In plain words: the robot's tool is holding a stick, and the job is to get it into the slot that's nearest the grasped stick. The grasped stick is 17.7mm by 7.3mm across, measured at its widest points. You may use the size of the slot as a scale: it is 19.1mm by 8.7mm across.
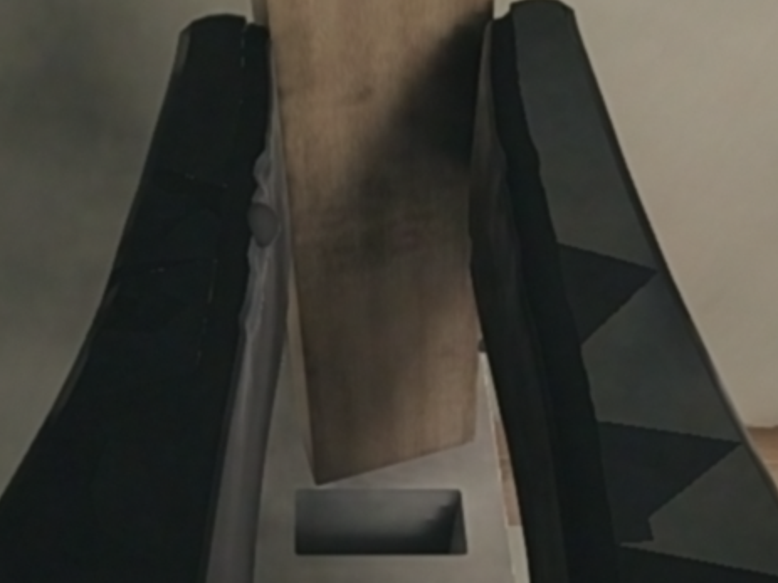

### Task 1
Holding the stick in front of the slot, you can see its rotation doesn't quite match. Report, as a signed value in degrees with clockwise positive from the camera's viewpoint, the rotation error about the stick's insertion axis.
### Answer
-14 degrees
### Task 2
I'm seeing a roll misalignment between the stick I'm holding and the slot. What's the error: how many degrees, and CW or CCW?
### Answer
14° CCW
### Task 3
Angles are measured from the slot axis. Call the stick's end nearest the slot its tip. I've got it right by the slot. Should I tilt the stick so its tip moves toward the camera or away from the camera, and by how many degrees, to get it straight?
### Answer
Tip toward the camera, 8°
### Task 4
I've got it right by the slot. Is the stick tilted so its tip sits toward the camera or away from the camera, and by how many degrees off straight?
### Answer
Tip away from the camera, 8°
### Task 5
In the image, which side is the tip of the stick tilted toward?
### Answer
Right
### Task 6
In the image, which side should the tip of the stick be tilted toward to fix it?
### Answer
Left
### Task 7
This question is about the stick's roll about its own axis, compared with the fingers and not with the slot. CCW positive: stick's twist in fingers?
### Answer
+16°
